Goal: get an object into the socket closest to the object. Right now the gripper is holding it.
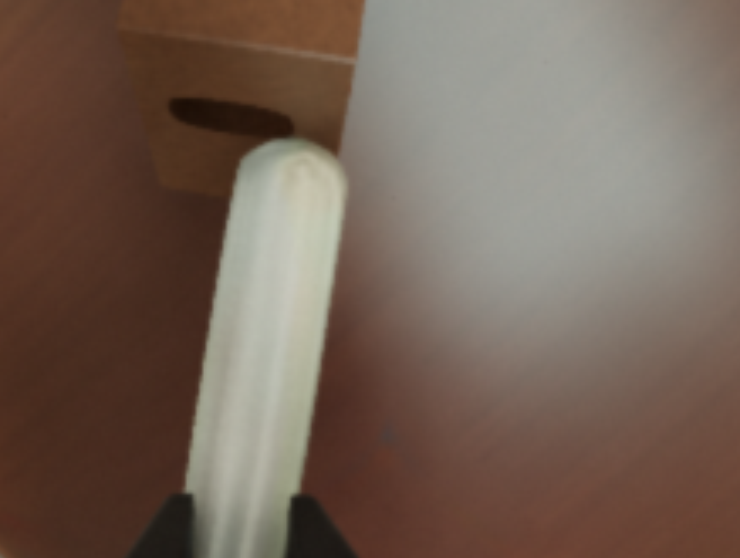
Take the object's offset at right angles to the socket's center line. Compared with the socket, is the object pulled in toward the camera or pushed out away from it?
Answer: Pushed out

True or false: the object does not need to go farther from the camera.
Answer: True

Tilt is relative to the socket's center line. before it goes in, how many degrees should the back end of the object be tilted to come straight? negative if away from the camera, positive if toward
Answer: -11°

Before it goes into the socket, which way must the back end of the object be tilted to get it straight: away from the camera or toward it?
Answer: The back end must be tilted 11° away from the camera.

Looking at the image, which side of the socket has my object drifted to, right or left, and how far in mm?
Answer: Right, 11 mm

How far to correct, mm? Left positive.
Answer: 11 mm
